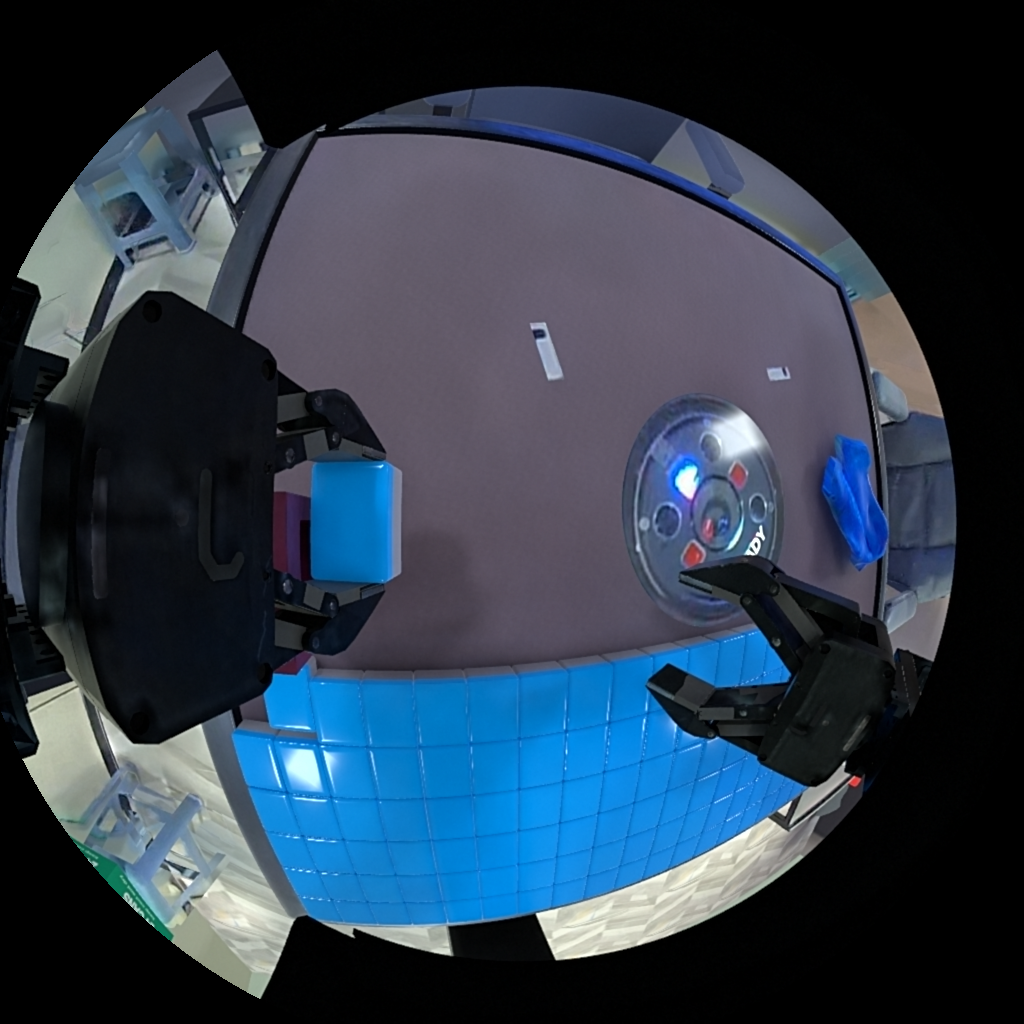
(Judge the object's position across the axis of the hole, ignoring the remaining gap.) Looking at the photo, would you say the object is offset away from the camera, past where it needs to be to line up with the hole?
No

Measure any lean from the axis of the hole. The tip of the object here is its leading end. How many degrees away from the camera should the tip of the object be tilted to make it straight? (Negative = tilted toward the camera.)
-10°

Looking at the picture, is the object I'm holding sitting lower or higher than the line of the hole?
higher

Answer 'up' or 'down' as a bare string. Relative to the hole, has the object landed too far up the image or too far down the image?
up
